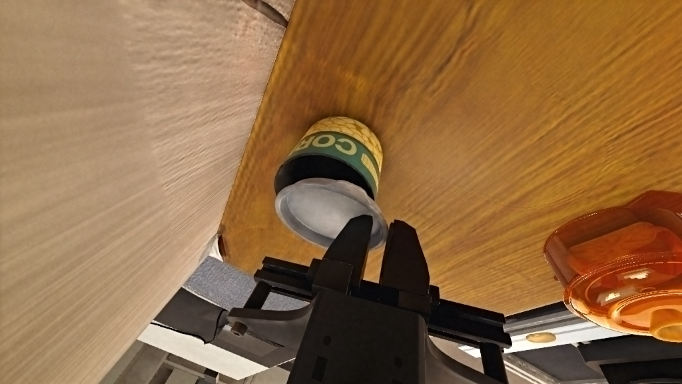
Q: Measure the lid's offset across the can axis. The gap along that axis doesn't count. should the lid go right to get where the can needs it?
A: no
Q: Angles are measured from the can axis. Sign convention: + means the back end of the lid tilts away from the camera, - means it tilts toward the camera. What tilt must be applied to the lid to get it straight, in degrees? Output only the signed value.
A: -11
